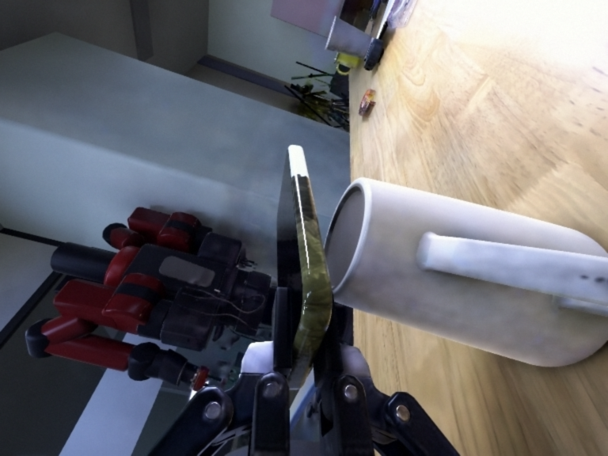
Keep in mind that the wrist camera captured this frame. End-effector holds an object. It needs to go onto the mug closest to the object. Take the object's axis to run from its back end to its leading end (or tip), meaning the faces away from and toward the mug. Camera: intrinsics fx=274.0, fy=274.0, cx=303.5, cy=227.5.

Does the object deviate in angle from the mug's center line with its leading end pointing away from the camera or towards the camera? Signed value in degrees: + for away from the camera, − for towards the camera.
2

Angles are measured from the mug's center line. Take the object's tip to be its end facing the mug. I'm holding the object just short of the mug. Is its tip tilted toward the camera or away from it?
Away from the camera.

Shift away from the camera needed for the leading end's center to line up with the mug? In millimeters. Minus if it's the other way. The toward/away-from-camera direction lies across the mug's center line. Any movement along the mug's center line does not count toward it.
-24.1

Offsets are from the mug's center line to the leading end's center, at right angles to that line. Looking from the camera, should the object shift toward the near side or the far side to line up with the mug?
Near side

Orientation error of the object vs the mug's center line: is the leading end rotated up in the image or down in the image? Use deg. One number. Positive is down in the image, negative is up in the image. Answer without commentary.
-11

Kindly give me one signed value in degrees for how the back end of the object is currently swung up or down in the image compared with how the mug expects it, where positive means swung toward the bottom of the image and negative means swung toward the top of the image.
+11°
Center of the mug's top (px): (339, 237)
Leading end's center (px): (303, 242)
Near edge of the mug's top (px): (361, 240)
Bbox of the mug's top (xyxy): [319, 177, 367, 298]
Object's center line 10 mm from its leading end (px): (287, 241)
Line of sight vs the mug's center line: 74 degrees
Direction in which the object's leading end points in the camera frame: [0.98, 0.09, 0.18]
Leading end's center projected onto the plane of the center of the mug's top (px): (325, 249)
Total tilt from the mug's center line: 11 degrees
